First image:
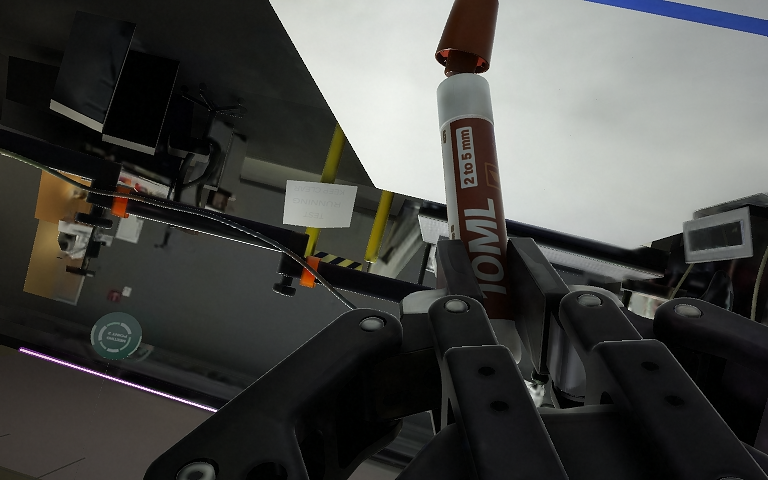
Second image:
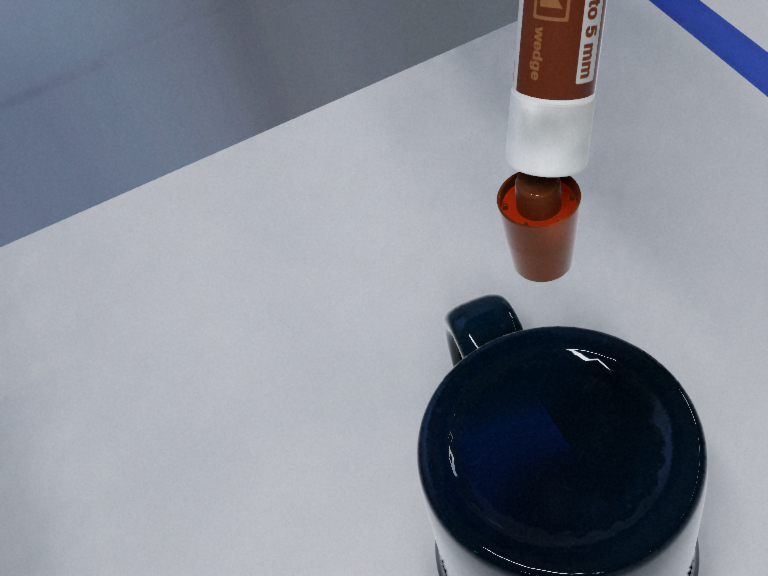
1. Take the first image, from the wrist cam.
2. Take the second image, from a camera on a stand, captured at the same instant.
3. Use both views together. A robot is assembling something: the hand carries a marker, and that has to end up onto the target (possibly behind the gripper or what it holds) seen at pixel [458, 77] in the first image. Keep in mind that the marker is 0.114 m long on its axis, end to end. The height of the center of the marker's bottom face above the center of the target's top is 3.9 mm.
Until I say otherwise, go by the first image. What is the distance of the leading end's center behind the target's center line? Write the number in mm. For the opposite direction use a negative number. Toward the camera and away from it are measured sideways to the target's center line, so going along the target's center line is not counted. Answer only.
-0.5

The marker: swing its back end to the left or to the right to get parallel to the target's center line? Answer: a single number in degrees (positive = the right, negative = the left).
-16.6

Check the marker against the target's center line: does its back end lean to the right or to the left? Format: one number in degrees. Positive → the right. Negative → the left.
+16.6

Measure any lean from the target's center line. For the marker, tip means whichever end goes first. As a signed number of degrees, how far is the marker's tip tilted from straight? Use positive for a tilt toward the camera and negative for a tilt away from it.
-17.0°

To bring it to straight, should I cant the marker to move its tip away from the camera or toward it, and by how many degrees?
Tip toward the camera, 17.0°
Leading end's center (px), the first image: (462, 89)
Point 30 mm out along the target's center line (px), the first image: (436, 161)
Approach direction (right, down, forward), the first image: [0.25, -0.96, 0.08]
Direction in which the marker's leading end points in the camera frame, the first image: [-0.04, -0.93, 0.37]
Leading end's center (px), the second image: (545, 161)
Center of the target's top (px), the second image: (537, 180)
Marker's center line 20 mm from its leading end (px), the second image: (555, 72)
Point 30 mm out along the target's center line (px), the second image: (530, 73)
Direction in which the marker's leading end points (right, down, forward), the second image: [-0.01, 0.86, 0.51]
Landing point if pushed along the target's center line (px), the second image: (546, 174)
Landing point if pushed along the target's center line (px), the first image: (465, 78)

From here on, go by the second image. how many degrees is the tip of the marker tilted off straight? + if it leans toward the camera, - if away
+22.1°

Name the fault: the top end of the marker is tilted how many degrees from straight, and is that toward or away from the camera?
22.1 degrees away from the camera
